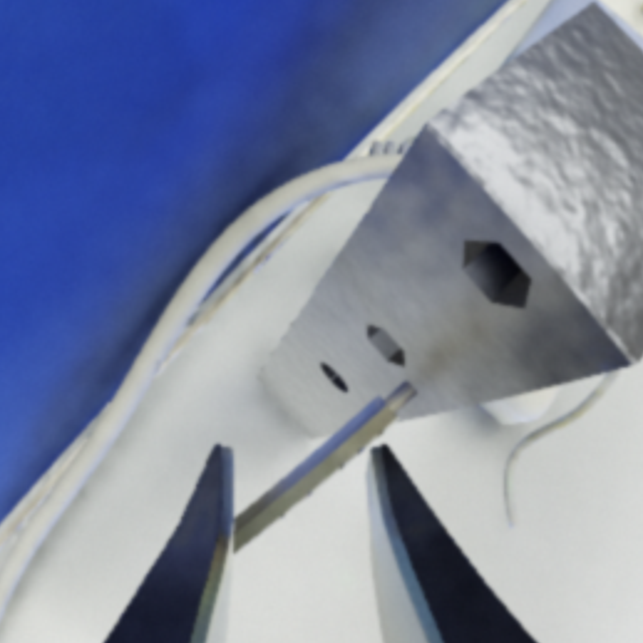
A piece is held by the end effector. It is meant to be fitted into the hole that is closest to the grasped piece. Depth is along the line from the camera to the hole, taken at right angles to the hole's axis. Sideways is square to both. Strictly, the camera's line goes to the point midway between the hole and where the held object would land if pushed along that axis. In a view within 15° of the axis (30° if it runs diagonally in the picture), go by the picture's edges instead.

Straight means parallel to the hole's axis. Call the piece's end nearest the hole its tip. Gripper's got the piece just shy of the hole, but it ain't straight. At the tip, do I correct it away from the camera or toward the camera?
Away
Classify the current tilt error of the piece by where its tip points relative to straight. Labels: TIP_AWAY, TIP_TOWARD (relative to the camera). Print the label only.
TIP_TOWARD
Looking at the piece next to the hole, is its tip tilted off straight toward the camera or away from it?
Its tip is tilted off toward the camera.
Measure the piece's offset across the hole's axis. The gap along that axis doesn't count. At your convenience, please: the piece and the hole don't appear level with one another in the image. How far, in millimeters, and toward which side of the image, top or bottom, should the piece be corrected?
Toward the top, 7.8 mm
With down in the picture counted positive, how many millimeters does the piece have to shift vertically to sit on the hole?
-7.8 mm
